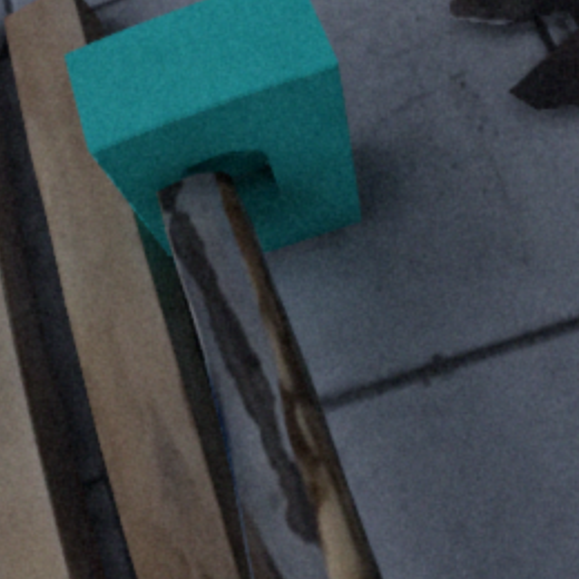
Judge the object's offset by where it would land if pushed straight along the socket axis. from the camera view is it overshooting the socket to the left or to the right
to the left

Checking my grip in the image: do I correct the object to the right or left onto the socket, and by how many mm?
Right, 9.4 mm

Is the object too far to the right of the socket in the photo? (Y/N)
N

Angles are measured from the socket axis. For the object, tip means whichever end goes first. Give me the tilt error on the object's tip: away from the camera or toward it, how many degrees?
Away from the camera, 11°

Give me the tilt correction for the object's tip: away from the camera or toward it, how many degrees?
Toward the camera, 11°

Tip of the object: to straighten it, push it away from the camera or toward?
Toward
